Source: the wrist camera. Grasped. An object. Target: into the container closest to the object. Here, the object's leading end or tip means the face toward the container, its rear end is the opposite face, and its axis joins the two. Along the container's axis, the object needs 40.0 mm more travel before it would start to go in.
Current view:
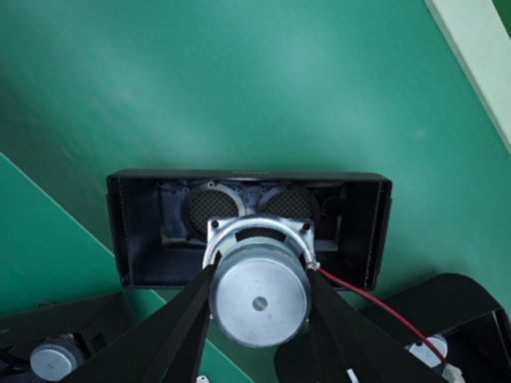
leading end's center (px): (259, 267)
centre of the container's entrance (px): (249, 237)
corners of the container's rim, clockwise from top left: (118, 175), (380, 180), (363, 290), (132, 288)
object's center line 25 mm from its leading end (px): (259, 290)
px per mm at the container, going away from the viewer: 1.2
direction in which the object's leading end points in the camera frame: [0.01, -0.06, 1.00]
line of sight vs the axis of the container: 25°
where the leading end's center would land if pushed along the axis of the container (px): (258, 238)
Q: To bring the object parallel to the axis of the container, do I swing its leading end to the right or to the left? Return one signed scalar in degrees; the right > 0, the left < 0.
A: -1
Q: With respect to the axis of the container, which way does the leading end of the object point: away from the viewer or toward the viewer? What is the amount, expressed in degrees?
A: 9° away
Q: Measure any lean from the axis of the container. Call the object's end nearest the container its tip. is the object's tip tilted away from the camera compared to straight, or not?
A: yes
